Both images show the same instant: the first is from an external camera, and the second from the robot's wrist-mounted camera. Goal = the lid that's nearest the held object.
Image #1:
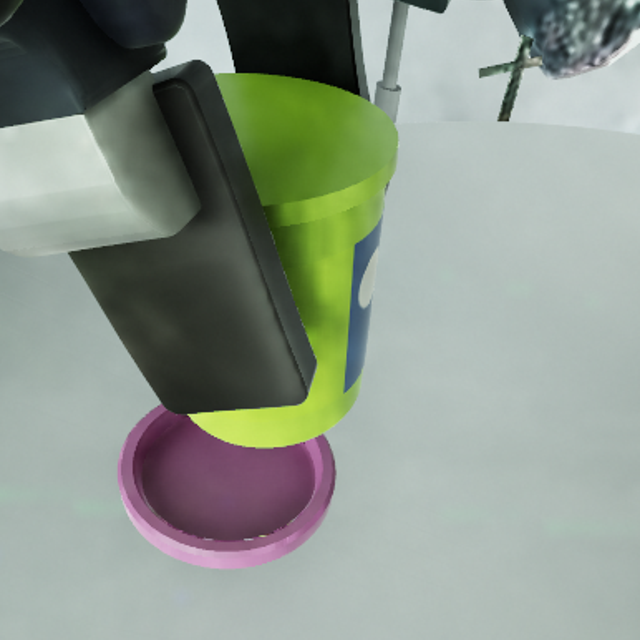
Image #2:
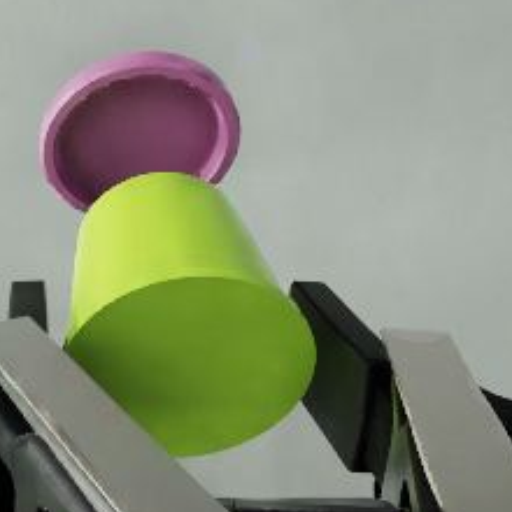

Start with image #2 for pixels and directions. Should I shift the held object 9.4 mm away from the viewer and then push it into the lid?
No. That move goes the wrong way. Tilt the held object's back end 2.7° to the left and 6.5° away from the viewer, pivoting on its leading end. Move the held object 9.4 mm toward the viewer. Then slide it straight in.
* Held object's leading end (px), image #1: [272, 383]
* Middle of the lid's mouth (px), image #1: [229, 460]
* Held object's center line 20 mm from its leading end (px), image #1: [261, 293]
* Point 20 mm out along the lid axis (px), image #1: [225, 395]
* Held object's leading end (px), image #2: [157, 235]
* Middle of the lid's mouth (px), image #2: [139, 148]
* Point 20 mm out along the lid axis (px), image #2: [148, 195]
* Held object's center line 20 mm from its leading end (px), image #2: [172, 286]
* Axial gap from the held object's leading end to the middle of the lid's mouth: 23.7 mm
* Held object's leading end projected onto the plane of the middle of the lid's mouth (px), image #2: [146, 177]
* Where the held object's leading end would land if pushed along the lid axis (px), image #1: [271, 461]

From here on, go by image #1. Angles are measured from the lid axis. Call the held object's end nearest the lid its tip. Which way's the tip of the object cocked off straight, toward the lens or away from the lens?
Toward

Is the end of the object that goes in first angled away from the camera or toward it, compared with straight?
toward
